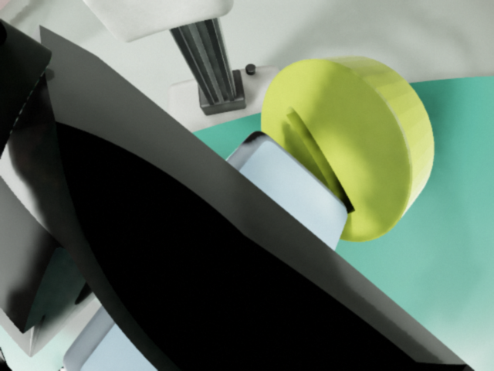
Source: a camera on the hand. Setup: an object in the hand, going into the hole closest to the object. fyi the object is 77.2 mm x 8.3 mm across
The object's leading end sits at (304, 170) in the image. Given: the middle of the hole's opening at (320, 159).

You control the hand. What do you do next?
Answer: Swing the object's rear end 21.8° up in the image and 9.7° away from the camera, pivoting on its leading end. Shift the object 1.3 mm up in the image and 1.2 mm toward the camera. Then push it straight in.
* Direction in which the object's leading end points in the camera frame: [0.52, -0.67, 0.53]
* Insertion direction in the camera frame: [0.82, -0.42, 0.40]
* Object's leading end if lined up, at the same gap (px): (304, 167)
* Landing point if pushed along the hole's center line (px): (320, 161)
